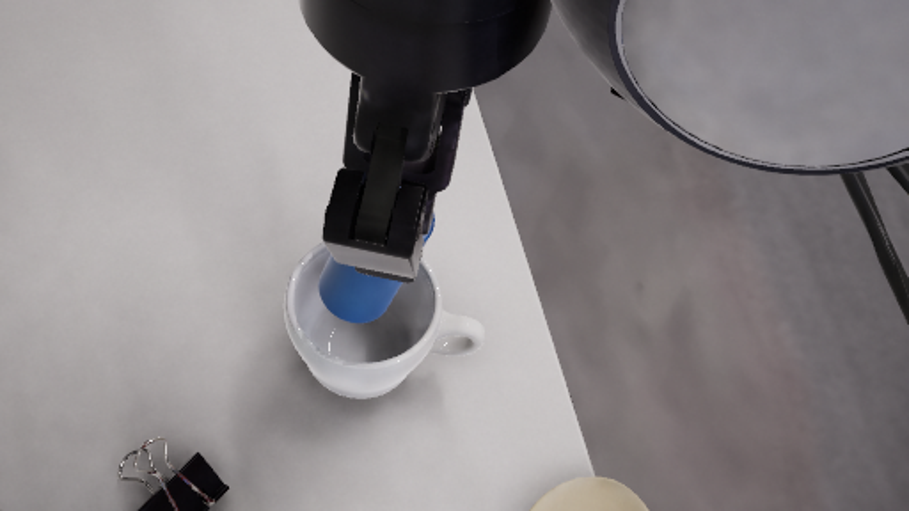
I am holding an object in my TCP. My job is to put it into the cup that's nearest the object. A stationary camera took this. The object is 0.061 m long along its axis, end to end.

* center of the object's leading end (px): (354, 290)
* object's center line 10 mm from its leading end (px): (360, 278)
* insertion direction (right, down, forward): [-0.09, 0.51, 0.86]
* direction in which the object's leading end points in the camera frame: [-0.30, 0.47, 0.83]
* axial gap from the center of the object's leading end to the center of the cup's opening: 6 mm
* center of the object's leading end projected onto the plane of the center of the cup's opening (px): (354, 297)
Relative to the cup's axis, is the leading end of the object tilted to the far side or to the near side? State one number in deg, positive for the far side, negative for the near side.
0.7
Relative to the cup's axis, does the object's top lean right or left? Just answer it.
right
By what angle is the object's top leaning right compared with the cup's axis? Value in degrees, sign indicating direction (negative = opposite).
12.3
